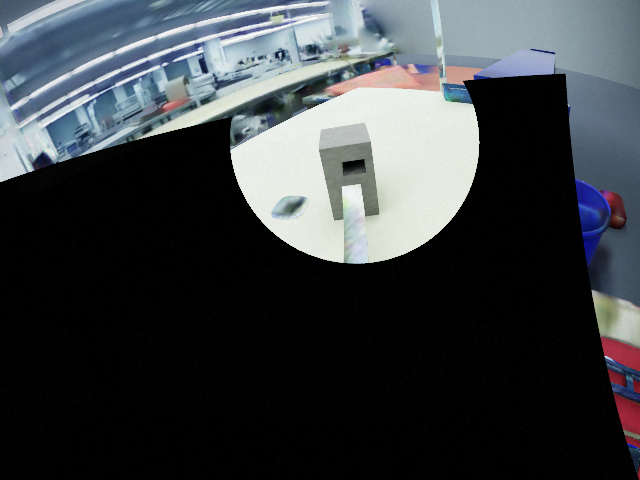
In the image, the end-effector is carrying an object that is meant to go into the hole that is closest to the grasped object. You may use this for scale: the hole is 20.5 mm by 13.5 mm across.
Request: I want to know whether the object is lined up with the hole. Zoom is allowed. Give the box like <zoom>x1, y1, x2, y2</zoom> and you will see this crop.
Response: <zoom>300, 130, 400, 230</zoom>
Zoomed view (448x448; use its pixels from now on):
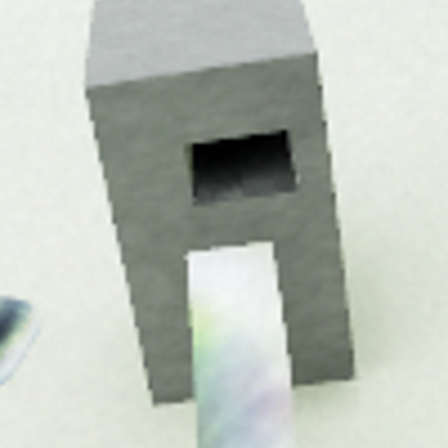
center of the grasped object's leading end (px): (231, 265)
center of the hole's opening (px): (241, 168)
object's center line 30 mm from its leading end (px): (242, 372)
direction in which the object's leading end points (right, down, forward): [0.02, -0.70, 0.71]
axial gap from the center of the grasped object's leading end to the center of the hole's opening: 27.9 mm
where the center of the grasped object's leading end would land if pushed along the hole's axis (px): (224, 195)
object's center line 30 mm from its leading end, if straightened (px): (240, 357)
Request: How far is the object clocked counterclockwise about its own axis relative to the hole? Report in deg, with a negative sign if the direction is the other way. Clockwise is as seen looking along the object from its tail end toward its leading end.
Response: -1
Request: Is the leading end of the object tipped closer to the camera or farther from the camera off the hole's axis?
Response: closer
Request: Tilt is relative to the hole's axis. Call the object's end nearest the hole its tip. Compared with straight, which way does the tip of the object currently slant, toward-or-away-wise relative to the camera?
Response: Toward the camera
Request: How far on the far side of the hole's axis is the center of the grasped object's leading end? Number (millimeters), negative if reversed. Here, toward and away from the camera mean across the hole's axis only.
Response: +5.6
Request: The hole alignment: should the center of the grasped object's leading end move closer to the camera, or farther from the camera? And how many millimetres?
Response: closer, 5.6 mm
